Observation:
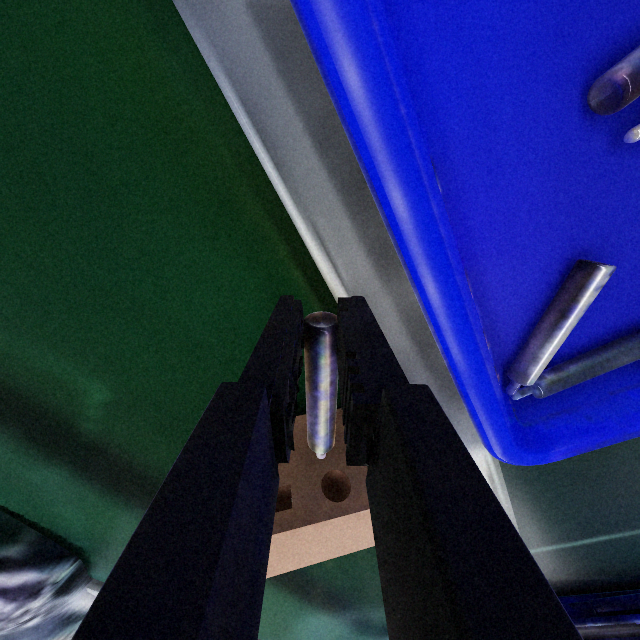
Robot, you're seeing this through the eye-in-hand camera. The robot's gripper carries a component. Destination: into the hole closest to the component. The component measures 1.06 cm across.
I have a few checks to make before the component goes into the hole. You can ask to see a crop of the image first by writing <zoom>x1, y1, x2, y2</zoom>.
<zoom>250, 380, 400, 530</zoom>
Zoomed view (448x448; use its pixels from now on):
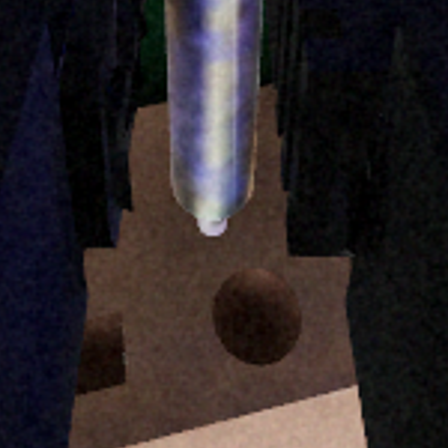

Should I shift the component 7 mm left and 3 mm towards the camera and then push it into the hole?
No. That move goes the wrong way. Shift the component 7 mm right and 3 mm towards the camera. Then slide it straight in.

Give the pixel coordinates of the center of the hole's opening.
[257, 314]

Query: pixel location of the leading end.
[212, 227]

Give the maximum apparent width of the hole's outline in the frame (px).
99 px

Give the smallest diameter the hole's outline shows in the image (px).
88 px

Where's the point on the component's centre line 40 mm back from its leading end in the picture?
[213, 15]

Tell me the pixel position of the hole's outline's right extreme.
[302, 319]

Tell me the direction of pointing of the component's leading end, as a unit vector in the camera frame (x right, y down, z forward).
[0.00, 0.87, 0.49]

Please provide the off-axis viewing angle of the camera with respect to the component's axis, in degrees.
31 deg

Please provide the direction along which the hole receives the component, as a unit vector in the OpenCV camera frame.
[-0.02, 0.88, 0.48]

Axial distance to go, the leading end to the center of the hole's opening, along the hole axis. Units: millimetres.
14 mm

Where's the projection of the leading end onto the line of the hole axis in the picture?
[262, 256]

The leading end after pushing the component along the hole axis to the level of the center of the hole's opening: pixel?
[210, 284]
